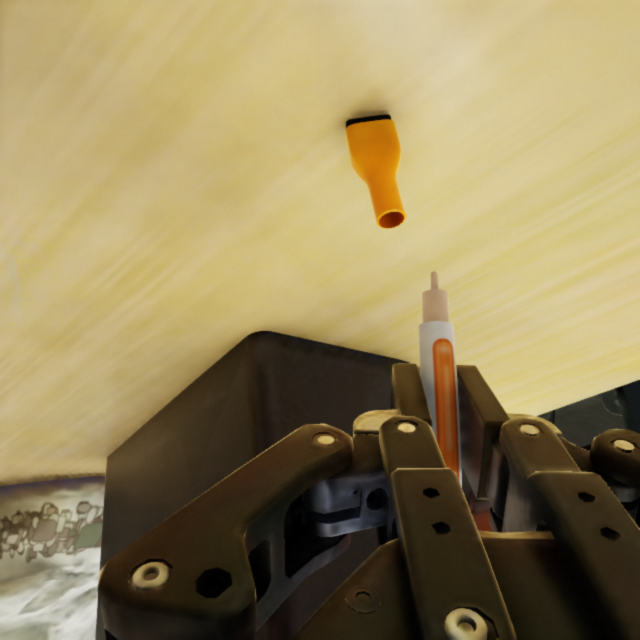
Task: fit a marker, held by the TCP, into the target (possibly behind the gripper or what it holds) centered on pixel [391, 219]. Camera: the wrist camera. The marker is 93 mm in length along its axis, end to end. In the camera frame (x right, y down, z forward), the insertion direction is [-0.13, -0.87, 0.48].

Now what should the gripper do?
Swing the marker's back end 12° right and 7° closer to the camera, pivoting on its leading end. Shift the marker 9 mm left and 8 mm farther from the camera. Then guide it straight in.
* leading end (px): (434, 271)
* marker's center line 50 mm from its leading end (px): (439, 437)
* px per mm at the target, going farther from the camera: 1.8
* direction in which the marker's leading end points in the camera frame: [0.03, -0.95, 0.32]
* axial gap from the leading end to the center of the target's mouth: 29 mm
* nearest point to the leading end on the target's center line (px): (408, 290)
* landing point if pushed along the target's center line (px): (413, 198)
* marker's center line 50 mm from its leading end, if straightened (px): (477, 428)
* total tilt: 14°
